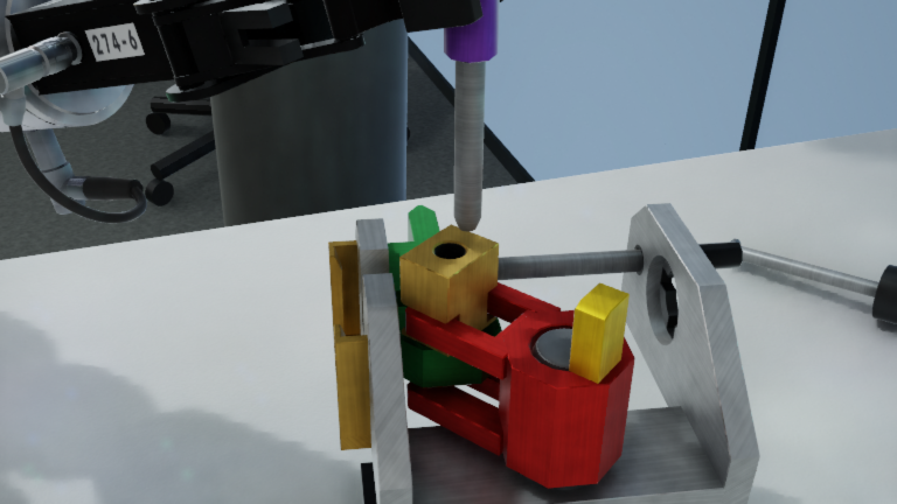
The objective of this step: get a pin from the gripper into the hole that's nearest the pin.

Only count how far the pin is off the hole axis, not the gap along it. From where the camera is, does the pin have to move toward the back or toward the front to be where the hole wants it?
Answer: front
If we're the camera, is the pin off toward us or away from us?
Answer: away from us
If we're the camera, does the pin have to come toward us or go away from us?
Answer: toward us
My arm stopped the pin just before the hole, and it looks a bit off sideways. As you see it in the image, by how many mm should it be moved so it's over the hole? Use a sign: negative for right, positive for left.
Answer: +4.9 mm
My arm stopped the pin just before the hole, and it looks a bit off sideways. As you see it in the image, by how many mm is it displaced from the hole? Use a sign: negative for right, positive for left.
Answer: -4.9 mm
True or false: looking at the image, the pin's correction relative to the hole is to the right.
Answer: False
